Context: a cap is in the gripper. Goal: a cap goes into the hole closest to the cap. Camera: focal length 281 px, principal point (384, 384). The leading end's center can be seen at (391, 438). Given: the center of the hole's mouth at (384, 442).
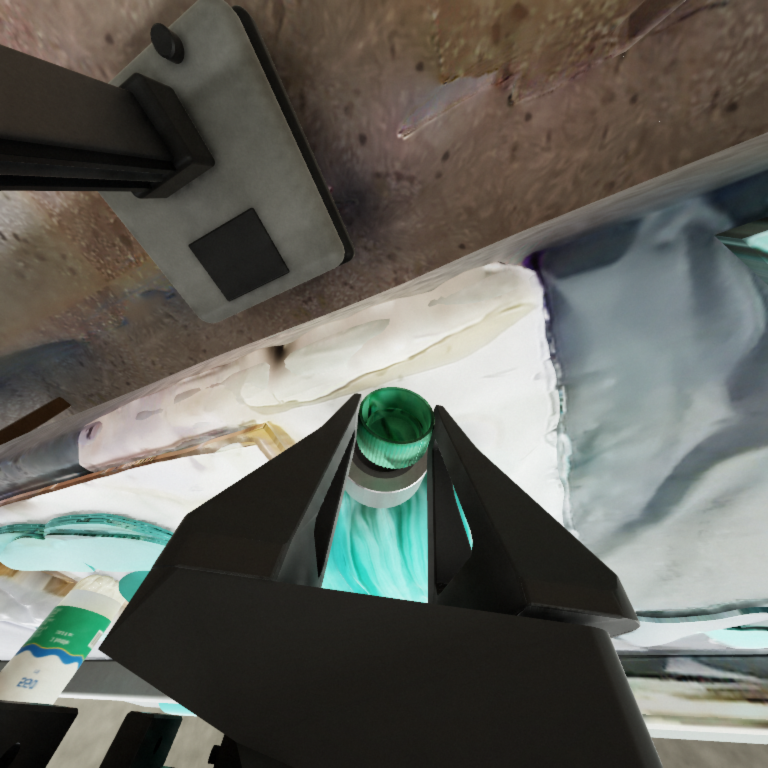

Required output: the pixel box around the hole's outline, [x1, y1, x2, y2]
[354, 417, 414, 472]
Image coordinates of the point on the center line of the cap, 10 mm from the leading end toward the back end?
(394, 423)
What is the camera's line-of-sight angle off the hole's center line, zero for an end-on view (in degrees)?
27
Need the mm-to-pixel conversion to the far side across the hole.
1.7
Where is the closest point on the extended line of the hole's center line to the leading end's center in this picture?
(388, 414)
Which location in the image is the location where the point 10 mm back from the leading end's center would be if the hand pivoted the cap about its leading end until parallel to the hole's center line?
(394, 426)
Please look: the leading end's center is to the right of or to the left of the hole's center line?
Right
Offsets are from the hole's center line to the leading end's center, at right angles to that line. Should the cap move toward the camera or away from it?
away
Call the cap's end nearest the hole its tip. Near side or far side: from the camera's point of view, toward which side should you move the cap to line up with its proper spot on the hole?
Far side
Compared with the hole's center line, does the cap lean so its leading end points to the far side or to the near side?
Near side
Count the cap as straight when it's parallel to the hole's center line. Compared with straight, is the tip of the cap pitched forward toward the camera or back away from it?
The tip is pitched forward toward the camera.
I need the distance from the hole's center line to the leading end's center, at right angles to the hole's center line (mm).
12
